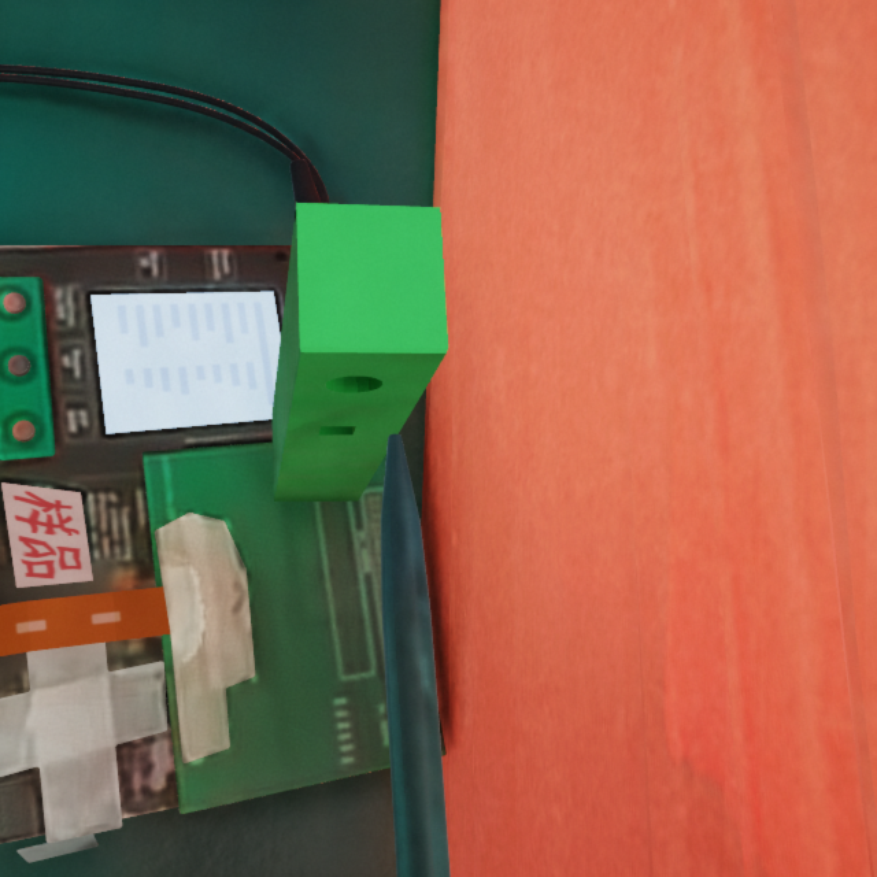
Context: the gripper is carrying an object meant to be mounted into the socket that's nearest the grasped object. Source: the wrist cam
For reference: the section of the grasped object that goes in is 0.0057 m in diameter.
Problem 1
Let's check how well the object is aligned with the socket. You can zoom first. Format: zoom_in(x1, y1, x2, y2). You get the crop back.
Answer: zoom_in(200, 320, 550, 670)
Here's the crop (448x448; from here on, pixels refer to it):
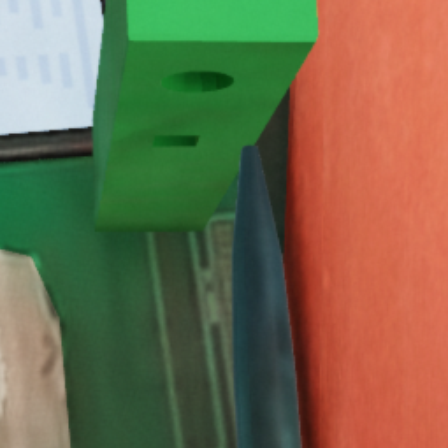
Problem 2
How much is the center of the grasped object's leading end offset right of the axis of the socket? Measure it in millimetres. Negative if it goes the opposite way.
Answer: 5.5
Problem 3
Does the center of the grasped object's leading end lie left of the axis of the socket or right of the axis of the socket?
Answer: right
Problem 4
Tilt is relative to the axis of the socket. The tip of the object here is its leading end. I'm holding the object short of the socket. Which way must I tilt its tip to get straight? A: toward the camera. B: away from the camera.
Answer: A
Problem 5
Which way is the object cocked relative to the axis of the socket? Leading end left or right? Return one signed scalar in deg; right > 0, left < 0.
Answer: -1
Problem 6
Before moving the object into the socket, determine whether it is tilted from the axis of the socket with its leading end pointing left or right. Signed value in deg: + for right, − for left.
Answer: -1
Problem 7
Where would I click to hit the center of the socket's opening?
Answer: (197, 82)
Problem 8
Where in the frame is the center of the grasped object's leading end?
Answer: (249, 146)
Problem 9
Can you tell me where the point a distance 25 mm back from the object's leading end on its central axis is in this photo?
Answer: (263, 368)
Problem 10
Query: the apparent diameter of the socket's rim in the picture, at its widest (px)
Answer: 75 px
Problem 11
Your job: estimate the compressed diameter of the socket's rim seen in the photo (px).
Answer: 21 px
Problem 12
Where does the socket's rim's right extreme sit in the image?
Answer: (234, 80)
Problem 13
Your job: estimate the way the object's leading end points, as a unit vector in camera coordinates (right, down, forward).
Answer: [-0.08, -0.94, 0.33]
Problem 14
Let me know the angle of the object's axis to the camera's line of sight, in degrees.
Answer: 70°
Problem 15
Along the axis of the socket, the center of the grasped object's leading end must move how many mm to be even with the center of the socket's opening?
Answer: 6.9 mm
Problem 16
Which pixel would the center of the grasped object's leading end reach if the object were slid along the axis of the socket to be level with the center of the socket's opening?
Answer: (246, 87)
